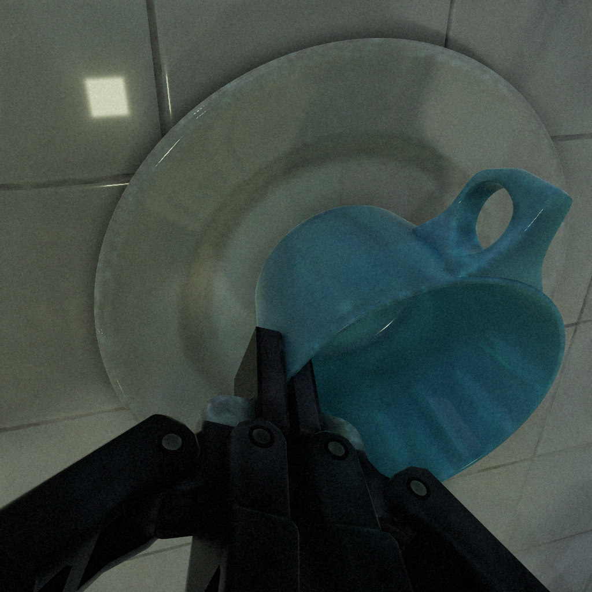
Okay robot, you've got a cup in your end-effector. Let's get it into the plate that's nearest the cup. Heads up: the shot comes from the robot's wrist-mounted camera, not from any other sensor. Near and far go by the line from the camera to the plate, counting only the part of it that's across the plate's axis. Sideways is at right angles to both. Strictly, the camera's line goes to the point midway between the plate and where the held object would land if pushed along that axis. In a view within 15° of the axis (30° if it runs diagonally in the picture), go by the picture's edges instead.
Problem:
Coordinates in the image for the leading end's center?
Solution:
[340, 281]

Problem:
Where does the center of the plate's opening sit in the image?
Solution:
[354, 305]

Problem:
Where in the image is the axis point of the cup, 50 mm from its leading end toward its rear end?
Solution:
[399, 373]

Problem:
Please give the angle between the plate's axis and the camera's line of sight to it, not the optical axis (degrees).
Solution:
39 degrees

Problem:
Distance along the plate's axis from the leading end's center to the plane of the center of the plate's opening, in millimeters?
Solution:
15.1 mm

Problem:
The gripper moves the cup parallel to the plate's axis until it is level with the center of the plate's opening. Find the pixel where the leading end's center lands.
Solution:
[327, 263]

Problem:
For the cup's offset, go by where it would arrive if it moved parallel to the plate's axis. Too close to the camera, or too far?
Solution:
Too close.

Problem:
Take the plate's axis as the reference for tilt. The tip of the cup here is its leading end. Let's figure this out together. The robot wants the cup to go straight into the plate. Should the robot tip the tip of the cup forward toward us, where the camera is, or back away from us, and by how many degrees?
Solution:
Back away from us, 6 degrees.

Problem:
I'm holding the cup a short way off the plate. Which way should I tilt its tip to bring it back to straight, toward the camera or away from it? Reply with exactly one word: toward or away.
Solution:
away
